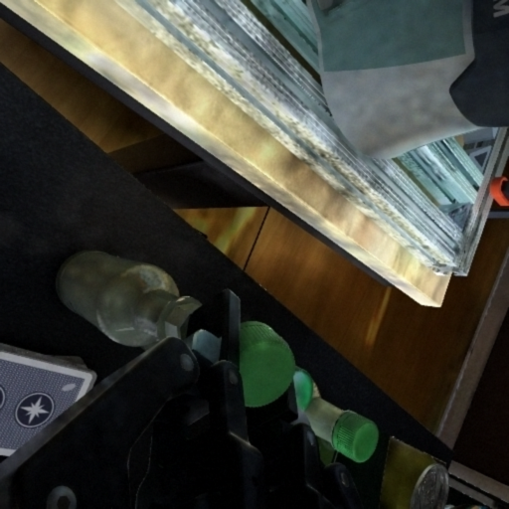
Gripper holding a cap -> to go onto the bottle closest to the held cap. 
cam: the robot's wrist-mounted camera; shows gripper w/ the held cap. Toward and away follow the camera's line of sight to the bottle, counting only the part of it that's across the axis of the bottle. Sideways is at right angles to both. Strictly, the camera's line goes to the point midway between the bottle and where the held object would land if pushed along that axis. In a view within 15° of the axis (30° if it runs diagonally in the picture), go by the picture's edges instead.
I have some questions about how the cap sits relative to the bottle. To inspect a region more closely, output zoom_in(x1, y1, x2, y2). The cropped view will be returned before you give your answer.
zoom_in(120, 230, 300, 410)
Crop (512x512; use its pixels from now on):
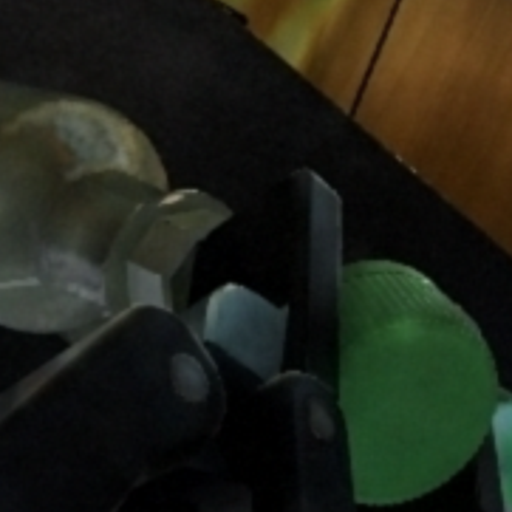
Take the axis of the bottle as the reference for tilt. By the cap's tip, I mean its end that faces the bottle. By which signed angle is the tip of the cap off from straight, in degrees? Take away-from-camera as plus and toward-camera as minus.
+8°
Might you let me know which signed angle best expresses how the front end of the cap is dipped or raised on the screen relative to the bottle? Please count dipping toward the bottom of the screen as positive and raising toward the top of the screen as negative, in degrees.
-16°
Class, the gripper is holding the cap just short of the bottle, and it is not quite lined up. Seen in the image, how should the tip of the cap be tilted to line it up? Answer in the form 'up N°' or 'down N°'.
down 16°
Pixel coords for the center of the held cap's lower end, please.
(359, 352)
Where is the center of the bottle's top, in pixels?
(220, 289)
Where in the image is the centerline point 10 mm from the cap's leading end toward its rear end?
(387, 390)
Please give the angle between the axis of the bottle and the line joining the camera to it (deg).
33
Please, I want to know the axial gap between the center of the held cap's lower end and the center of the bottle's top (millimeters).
36.8
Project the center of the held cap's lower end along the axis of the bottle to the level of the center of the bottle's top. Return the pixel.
(220, 288)
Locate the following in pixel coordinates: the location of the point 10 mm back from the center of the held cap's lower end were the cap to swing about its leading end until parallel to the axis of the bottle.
(406, 373)
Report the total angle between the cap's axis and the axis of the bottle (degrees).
18
